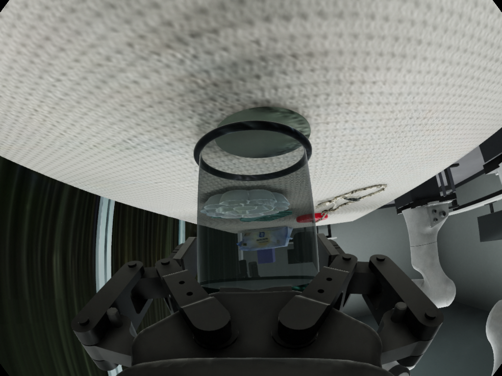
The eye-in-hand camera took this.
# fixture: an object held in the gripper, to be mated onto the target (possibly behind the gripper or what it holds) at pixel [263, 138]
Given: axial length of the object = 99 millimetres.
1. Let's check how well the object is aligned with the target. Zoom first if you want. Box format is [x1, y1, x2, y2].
[150, 20, 450, 320]
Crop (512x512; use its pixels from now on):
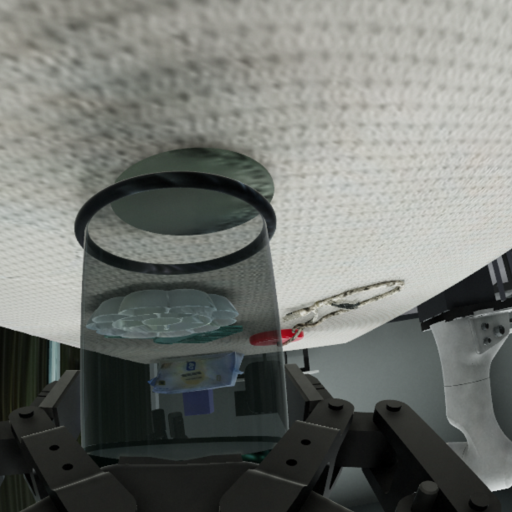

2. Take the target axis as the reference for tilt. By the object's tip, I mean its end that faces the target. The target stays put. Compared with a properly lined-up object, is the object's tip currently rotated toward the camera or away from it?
The tip is rotated 3° away from the camera.

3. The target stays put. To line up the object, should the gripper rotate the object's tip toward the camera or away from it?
Rotate the tip 3° toward the camera.

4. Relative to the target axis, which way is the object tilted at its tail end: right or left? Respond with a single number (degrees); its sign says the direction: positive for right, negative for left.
-1
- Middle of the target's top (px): (192, 201)
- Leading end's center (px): (174, 228)
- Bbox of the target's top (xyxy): [109, 151, 274, 235]
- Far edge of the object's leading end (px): (179, 265)
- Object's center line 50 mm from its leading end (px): (179, 336)
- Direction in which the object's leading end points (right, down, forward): [-0.04, -0.94, 0.34]
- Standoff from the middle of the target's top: 13.4 mm
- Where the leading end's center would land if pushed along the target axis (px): (173, 202)
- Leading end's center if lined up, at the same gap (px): (195, 226)
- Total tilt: 3 degrees
